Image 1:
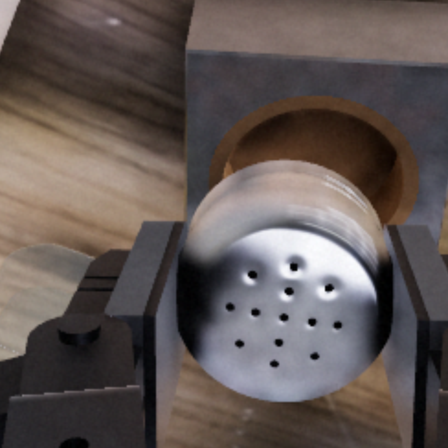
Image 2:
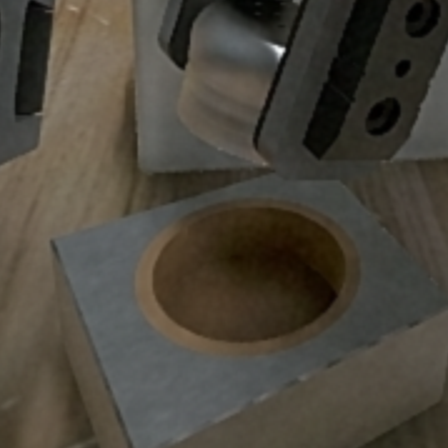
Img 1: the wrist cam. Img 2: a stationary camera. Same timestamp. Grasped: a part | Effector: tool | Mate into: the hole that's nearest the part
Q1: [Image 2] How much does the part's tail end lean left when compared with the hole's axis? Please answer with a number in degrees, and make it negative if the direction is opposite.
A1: -13
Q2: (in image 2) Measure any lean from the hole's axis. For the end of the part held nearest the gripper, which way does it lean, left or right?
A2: right
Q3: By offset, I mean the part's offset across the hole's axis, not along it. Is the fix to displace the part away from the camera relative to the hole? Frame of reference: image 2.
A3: No
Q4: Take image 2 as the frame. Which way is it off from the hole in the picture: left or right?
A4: Right
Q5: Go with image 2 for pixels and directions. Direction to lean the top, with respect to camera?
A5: Toward the camera.
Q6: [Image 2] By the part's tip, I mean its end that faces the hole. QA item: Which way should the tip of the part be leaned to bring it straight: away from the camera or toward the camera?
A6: The tip should be leaned 8° away from the camera.
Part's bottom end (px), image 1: (285, 253)
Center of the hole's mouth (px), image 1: (313, 185)
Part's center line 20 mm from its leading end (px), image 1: (284, 315)
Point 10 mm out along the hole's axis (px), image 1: (314, 218)
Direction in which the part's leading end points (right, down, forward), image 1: [0.02, -0.26, 0.97]
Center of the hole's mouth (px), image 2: (251, 266)
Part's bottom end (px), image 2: (270, 122)
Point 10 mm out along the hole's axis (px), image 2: (252, 224)
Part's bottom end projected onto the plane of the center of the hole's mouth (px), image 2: (266, 238)
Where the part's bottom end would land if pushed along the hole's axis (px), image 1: (286, 159)
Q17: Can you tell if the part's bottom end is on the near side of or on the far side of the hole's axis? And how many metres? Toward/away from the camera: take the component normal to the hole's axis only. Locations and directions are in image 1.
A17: Near side, 0.0062 m
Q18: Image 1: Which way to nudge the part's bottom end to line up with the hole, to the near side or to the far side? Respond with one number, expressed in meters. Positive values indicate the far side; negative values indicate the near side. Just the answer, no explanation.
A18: 0.0062
